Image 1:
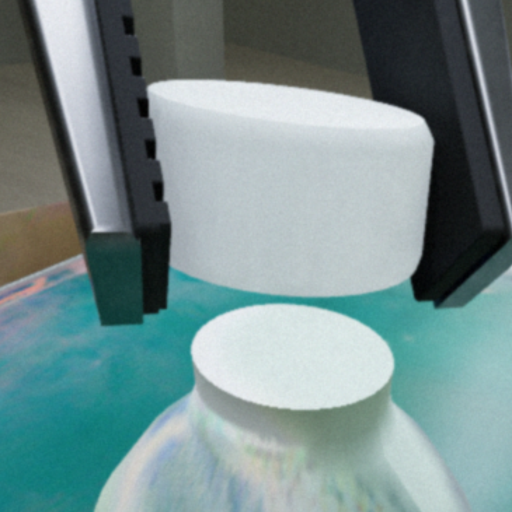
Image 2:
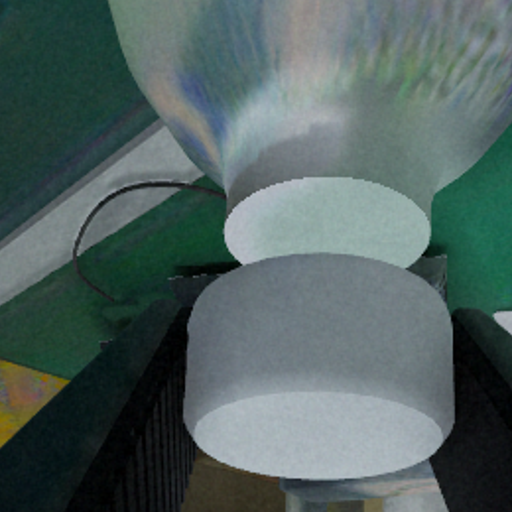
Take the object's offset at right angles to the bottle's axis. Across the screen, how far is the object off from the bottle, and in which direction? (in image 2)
1 mm to the left
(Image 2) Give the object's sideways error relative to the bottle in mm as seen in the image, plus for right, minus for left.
-1 mm
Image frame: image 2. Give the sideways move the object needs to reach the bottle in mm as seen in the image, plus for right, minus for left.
+1 mm
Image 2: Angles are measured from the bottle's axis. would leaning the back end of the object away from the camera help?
yes
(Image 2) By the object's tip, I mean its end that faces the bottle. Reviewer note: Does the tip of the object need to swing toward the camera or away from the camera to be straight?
The tip needs to swing 5° toward the camera.
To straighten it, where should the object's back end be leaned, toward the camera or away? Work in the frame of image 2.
It should be leaned away from the camera.
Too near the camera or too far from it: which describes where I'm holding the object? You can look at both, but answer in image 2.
Too near the camera.
